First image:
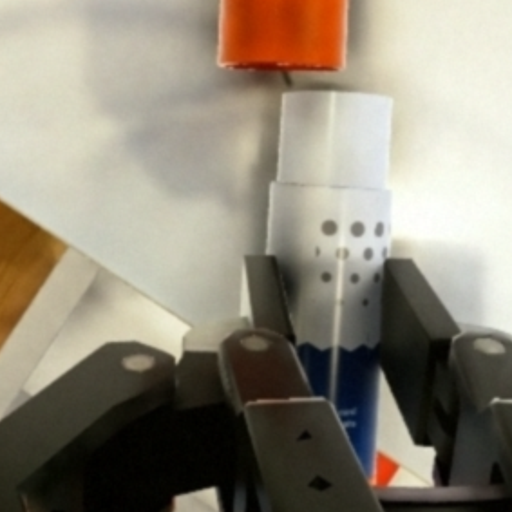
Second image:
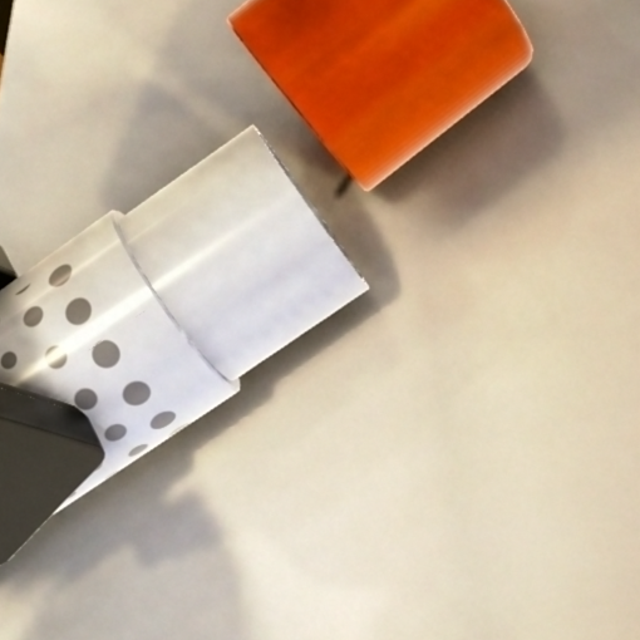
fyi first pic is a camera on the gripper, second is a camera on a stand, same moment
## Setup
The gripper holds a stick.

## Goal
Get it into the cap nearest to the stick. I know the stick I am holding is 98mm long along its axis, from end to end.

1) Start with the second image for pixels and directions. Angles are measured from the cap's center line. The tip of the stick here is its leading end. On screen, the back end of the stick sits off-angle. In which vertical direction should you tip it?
Down

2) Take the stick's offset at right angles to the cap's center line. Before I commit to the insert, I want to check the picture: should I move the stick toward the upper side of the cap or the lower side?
Move it toward the upper side in the picture.

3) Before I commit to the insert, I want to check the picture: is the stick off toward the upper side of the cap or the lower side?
It's off toward the lower side in the picture.

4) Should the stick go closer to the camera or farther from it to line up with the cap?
Farther

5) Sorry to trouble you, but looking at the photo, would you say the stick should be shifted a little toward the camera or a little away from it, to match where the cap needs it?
away

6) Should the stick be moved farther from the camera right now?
Yes

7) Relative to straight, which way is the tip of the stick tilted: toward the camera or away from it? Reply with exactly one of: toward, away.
away

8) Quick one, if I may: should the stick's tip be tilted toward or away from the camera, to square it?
Toward
